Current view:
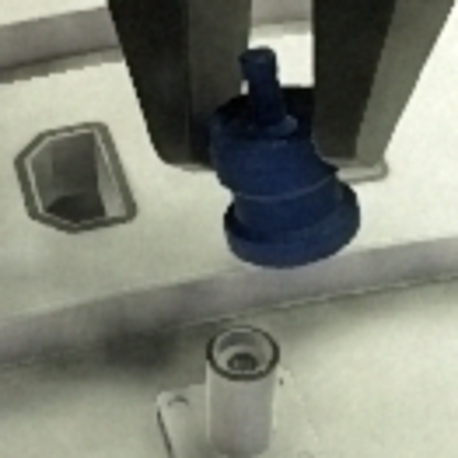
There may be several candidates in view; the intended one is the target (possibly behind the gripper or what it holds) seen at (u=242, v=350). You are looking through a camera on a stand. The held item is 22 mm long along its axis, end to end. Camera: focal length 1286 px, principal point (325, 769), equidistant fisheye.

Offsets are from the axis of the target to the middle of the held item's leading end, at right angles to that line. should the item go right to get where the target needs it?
no

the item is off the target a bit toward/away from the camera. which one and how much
away, 4.4 mm

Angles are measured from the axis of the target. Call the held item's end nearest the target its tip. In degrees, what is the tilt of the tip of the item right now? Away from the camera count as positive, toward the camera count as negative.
-10°

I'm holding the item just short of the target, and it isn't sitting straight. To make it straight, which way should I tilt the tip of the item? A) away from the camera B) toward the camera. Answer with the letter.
A

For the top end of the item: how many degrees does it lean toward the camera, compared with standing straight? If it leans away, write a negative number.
-10°

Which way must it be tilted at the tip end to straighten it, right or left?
left

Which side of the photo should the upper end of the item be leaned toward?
The right.

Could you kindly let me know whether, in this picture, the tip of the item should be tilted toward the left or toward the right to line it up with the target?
The tip should be tilted toward the left.
